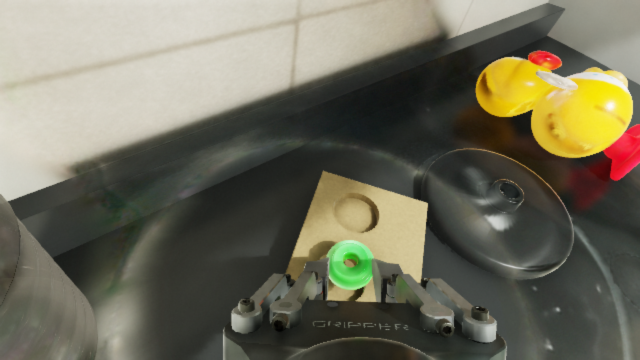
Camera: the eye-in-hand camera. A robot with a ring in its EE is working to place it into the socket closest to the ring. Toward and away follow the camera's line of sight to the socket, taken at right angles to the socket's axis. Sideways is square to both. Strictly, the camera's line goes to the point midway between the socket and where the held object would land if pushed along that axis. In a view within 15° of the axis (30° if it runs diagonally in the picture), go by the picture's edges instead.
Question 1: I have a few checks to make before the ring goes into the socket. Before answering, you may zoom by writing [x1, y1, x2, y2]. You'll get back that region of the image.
[280, 220, 410, 350]
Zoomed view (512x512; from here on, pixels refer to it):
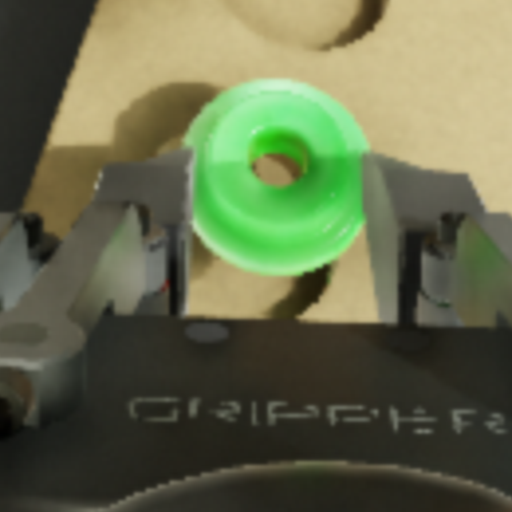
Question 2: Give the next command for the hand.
Tilt the ring's upper end 6.2° right and 11.1° away from the camera, pivoting on its lower end. Shift the ring 3.1 mm left and 4.1 mm towards the camera. Then push it straight in.
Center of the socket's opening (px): [235, 223]
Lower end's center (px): [275, 180]
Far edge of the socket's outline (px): [276, 137]
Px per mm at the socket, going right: 5.7
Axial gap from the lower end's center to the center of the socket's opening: 13.1 mm
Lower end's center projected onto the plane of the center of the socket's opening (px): [259, 212]
